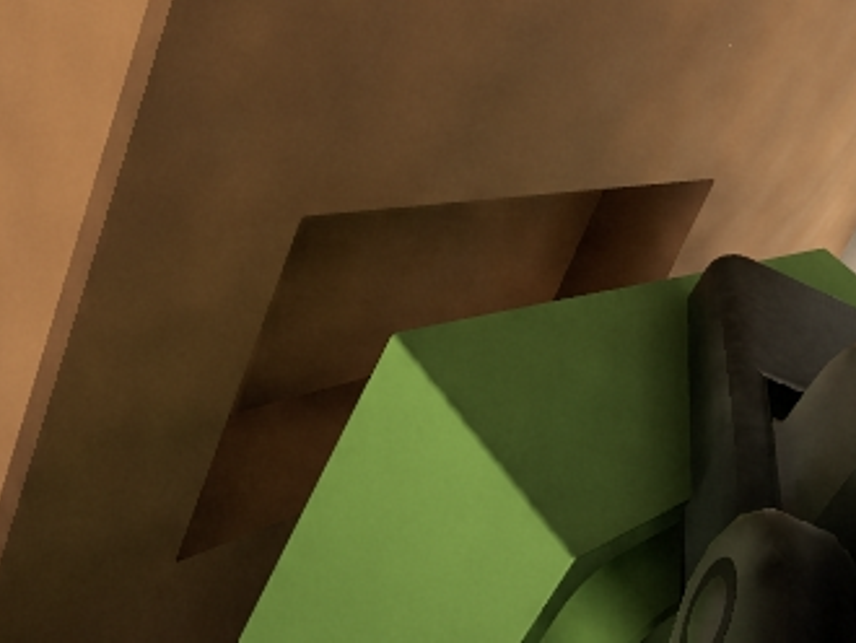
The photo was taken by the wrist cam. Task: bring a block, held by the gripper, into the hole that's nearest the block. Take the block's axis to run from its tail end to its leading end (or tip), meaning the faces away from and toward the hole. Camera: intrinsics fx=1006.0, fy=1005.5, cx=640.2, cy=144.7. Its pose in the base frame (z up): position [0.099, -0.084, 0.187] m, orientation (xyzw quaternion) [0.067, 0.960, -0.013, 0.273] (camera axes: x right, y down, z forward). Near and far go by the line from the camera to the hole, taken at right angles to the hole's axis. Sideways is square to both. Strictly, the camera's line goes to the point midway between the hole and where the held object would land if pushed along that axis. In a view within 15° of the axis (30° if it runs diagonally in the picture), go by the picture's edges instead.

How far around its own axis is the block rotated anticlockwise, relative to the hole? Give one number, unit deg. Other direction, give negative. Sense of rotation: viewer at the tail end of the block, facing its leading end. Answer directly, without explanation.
2.0

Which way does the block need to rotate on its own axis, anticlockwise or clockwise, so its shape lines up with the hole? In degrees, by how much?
Clockwise, 2.0 deg
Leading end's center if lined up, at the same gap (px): [600, 407]

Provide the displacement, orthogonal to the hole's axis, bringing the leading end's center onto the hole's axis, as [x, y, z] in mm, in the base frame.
[0.6, 0.8, -2.2]
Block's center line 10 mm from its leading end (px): [661, 480]
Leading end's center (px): [591, 404]

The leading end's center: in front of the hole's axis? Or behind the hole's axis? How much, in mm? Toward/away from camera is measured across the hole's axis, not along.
In front, 2.4 mm
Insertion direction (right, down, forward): [-0.75, -0.48, 0.46]

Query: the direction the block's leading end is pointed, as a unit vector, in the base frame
[0.73, -0.68, -0.07]
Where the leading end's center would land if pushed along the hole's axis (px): [494, 323]
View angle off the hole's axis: 62.8 deg
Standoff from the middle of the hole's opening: 13.7 mm
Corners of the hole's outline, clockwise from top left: [301, 216], [715, 178], [613, 388], [174, 563]
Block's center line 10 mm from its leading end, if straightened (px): [670, 469]

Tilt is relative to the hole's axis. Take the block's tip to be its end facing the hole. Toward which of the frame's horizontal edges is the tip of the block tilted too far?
Toward the top edge

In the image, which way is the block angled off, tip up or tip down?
Tip up
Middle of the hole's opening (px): [504, 328]
